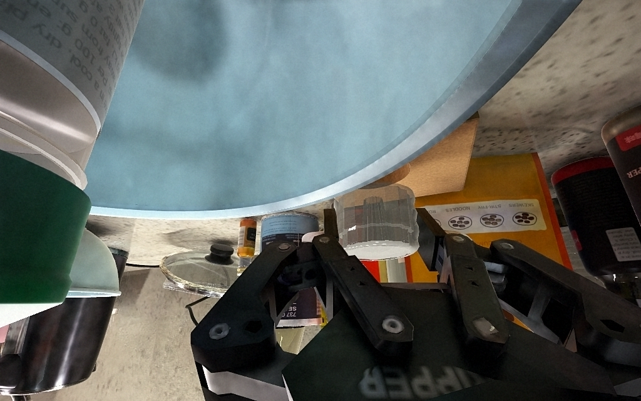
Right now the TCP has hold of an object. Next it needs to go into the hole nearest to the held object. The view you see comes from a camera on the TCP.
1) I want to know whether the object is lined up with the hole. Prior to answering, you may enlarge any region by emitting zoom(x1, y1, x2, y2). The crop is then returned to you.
zoom(300, 130, 460, 290)
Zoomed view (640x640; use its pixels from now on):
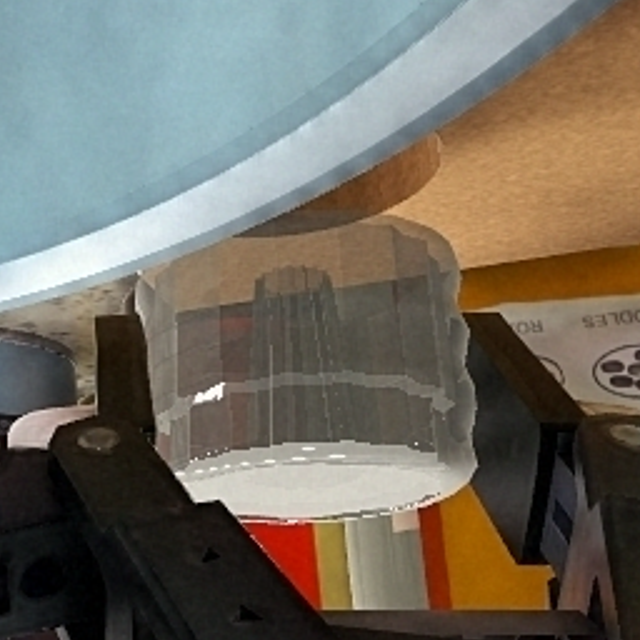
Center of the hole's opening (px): x=282, y=176
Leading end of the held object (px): x=292, y=278
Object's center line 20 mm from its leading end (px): x=302, y=398
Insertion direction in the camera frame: [-0.02, -0.93, 0.37]
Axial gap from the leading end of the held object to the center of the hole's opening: 20 mm
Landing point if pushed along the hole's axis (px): x=282, y=169
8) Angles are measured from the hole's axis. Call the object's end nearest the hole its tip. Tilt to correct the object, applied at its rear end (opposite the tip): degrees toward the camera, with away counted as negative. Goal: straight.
-2°
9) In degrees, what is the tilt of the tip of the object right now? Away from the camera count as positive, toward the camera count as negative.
+2°
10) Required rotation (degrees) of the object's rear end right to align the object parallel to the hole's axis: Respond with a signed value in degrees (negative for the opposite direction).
1
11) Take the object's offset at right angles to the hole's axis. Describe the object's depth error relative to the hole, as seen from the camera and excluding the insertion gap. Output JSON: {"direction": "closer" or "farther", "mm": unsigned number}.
{"direction": "closer", "mm": 3}
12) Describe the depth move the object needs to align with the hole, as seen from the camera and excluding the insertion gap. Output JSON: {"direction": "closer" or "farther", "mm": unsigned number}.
{"direction": "farther", "mm": 3}
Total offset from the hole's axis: 3 mm
